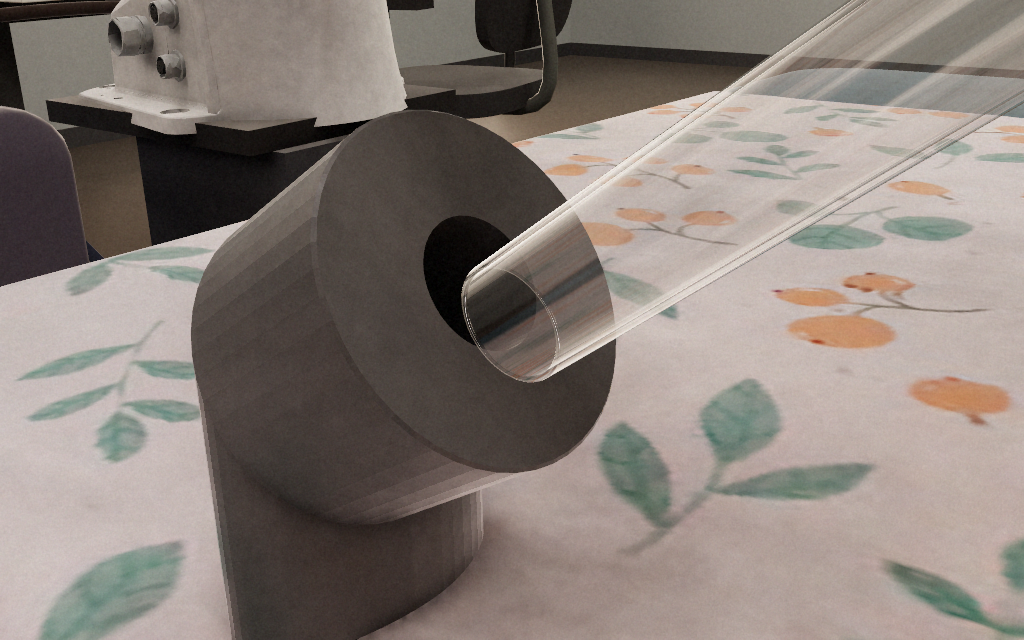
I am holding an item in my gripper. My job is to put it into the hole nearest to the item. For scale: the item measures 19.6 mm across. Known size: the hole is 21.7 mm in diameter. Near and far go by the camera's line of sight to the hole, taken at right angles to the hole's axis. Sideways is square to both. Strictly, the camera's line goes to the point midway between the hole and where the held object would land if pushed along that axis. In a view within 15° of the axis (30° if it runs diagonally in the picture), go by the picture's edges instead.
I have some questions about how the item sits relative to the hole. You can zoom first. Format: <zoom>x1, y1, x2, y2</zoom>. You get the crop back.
<zoom>320, 20, 940, 640</zoom>
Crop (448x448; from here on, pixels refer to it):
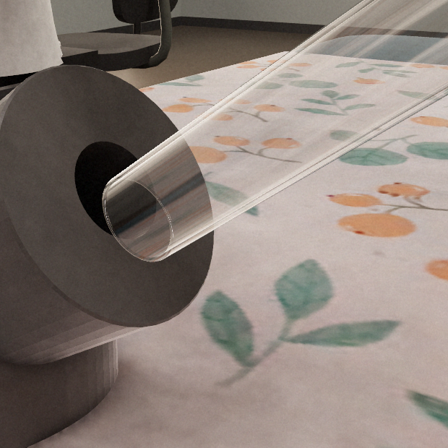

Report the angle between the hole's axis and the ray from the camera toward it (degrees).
46°

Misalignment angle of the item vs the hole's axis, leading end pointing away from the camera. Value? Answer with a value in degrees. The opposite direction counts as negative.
-5

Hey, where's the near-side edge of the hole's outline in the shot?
[83, 206]

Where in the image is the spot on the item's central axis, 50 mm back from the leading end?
[338, 89]

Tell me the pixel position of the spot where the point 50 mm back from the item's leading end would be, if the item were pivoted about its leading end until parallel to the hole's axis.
[339, 115]

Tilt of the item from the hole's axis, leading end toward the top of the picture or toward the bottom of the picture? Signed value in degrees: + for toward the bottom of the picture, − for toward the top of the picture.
4

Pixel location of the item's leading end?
[138, 218]

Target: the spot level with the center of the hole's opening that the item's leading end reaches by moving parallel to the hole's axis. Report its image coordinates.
[133, 221]

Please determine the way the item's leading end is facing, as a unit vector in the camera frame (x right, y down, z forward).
[-0.66, 0.43, 0.62]

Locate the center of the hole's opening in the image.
[117, 189]

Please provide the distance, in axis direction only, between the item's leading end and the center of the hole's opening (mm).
1.6 mm
